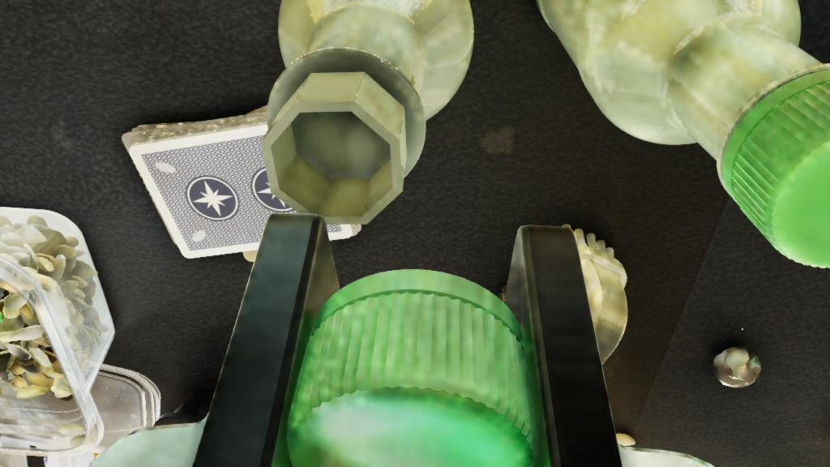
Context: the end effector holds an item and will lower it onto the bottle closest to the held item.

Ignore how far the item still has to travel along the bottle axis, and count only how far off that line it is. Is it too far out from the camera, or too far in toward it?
Too far out from the camera, 10.5 mm.
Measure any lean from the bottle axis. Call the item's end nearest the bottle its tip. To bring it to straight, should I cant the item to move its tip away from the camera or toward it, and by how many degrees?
Tip away from the camera, 2°
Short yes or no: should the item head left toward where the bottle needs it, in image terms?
Yes
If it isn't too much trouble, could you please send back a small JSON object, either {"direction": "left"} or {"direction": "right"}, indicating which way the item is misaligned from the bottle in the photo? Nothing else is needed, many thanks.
{"direction": "right"}
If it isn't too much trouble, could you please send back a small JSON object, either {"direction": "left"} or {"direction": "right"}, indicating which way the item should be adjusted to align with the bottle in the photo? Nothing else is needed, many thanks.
{"direction": "left"}
